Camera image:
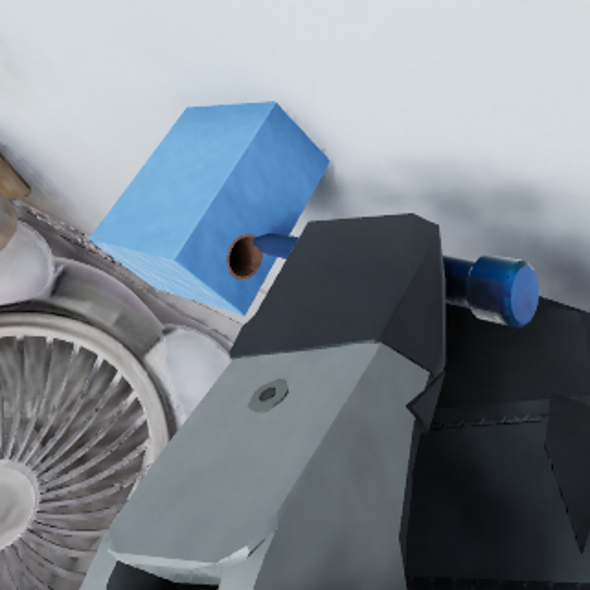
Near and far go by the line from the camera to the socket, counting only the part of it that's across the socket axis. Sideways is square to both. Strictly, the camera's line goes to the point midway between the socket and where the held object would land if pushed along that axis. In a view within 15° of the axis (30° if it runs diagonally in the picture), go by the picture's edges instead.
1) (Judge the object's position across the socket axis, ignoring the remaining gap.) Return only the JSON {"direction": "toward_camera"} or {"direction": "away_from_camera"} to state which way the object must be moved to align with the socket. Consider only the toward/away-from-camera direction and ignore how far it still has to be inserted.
{"direction": "toward_camera"}
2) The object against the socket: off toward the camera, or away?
away
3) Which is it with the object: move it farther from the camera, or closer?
Move it closer to the camera, 1.5 mm.
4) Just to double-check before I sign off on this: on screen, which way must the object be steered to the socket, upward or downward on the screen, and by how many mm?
Downward, 3.1 mm
